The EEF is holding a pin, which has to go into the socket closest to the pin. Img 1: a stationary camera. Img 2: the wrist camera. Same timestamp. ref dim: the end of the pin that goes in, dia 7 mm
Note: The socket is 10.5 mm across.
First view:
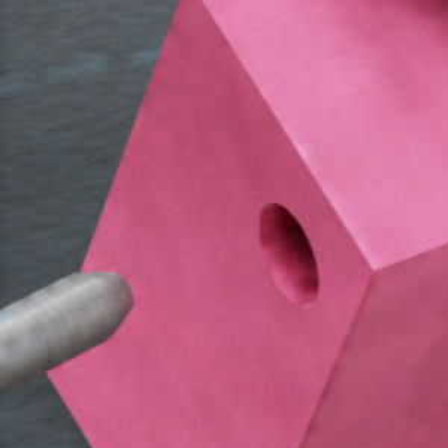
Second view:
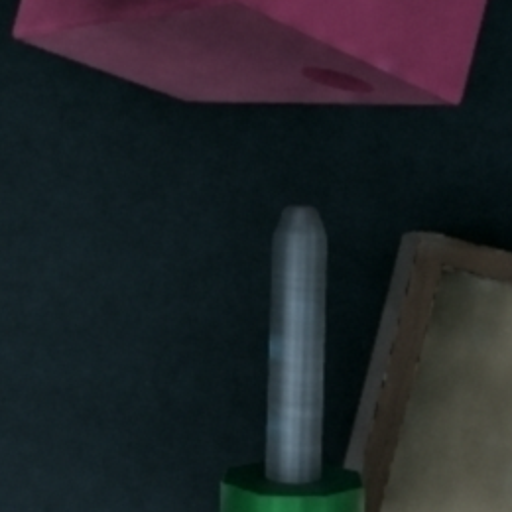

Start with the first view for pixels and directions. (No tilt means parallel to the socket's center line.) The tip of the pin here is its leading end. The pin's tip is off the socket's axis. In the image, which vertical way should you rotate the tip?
Down
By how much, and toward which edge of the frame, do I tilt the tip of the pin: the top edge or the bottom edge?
5° toward the bottom edge
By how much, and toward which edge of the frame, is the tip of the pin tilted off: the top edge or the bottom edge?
5° toward the top edge
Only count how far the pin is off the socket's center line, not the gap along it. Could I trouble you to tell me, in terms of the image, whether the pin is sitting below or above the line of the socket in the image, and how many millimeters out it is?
Above, 2 mm
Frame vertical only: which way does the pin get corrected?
Toward the bottom
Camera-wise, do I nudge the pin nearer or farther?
farther
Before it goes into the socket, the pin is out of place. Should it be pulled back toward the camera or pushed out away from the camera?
Pushed out
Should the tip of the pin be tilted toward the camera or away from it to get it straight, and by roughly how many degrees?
Toward the camera, 12°
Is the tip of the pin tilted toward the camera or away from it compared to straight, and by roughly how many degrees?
Away from the camera, 12°
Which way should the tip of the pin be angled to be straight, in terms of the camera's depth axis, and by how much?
Toward the camera, 12°
